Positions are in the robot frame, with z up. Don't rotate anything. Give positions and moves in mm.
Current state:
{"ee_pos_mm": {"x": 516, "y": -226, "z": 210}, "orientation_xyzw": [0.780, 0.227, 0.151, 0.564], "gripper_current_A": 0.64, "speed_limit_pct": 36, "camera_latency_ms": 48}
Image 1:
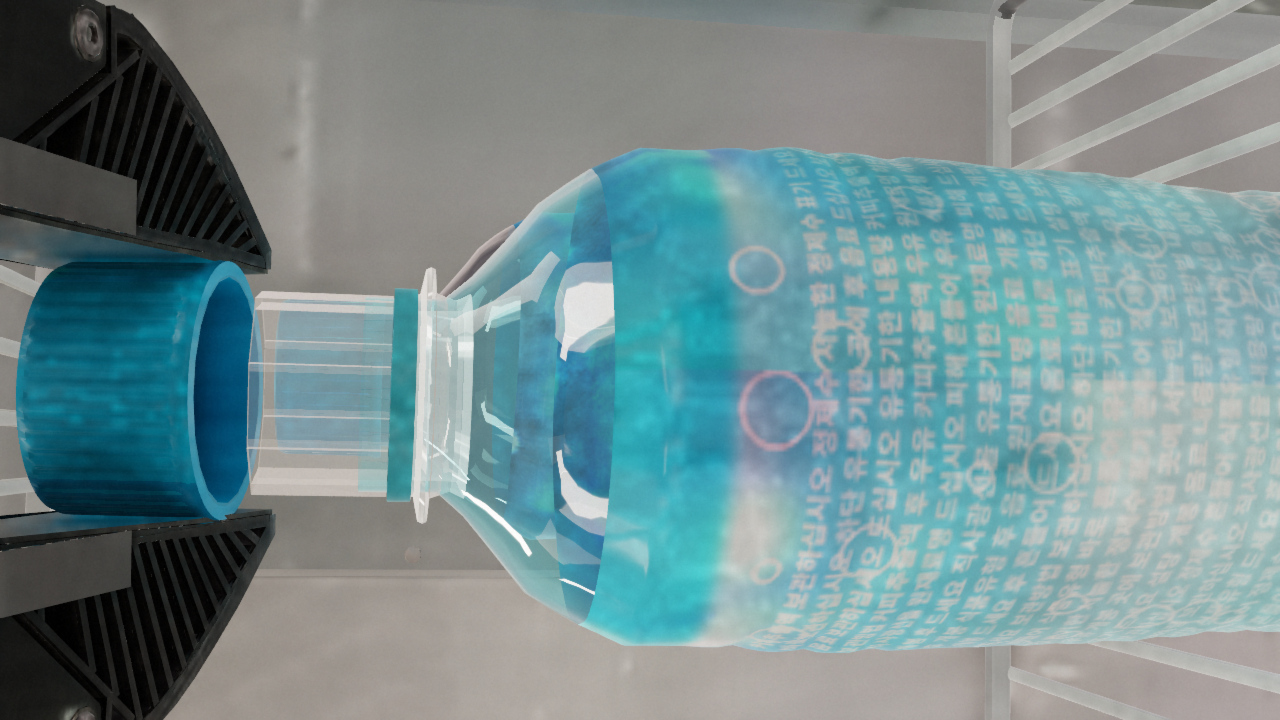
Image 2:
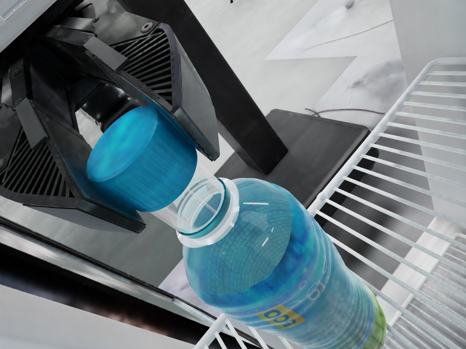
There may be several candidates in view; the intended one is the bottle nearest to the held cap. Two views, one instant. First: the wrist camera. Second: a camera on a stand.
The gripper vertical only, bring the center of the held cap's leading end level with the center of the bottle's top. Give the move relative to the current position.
{"x": 0, "y": 0, "z": -3}
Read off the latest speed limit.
36%
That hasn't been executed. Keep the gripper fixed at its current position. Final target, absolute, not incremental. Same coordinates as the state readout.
{"x": 516, "y": -226, "z": 210}
